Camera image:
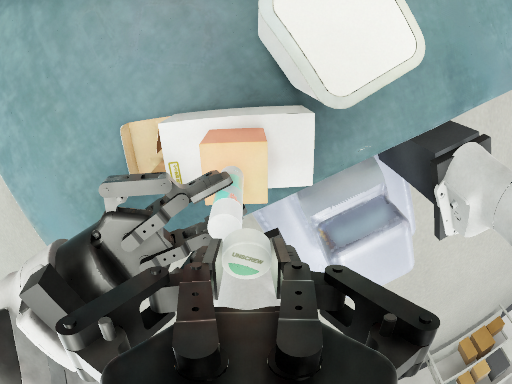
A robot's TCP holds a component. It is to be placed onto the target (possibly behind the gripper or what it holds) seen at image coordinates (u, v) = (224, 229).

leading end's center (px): (246,248)
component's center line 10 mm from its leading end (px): (246,258)
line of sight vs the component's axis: 39 degrees
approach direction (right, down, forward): [-0.02, -0.44, 0.90]
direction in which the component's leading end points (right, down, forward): [-0.04, -0.45, 0.89]
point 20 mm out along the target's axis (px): (222,247)
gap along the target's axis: 17.9 mm
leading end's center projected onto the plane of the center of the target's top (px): (246,232)
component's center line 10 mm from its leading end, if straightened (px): (246,258)
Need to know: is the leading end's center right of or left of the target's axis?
right
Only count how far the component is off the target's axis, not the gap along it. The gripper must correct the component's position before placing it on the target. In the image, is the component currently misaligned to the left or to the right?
To the right
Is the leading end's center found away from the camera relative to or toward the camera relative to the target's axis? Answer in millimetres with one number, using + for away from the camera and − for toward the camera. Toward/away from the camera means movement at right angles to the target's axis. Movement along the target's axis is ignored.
0.9
